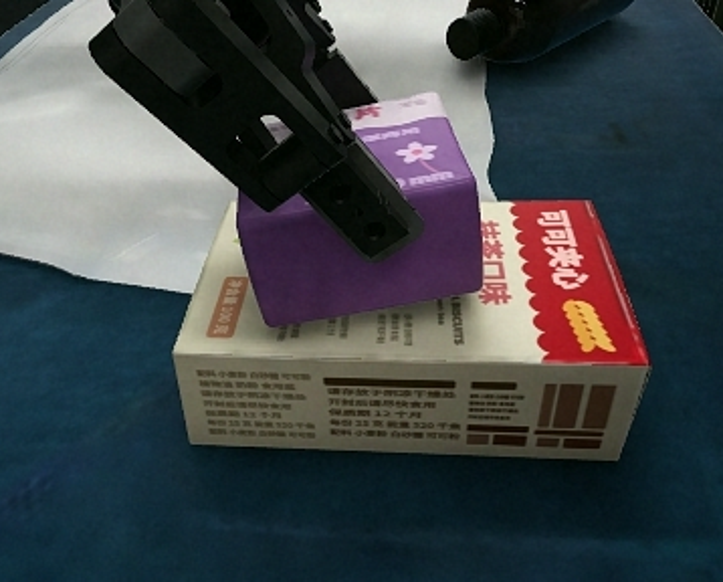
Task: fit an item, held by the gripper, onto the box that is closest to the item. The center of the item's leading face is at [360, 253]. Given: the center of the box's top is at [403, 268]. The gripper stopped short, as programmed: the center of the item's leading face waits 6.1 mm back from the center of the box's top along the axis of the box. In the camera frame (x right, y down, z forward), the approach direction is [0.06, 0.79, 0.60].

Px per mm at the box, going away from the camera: 1.6
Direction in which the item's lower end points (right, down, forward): [0.19, 0.77, 0.61]
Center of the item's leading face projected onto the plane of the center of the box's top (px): [360, 267]
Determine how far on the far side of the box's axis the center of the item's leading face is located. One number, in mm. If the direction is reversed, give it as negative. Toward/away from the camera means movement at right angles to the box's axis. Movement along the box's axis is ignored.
1.0
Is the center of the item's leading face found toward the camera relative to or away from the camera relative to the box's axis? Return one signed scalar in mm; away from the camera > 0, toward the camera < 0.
1.0
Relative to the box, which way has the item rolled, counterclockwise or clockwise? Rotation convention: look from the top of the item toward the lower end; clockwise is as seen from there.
Counterclockwise
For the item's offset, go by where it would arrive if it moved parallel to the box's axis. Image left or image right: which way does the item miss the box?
Image left
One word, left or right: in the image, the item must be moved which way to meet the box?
right
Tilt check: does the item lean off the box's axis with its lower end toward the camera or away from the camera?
Away
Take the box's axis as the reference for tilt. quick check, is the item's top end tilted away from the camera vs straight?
no
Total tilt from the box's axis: 8 deg
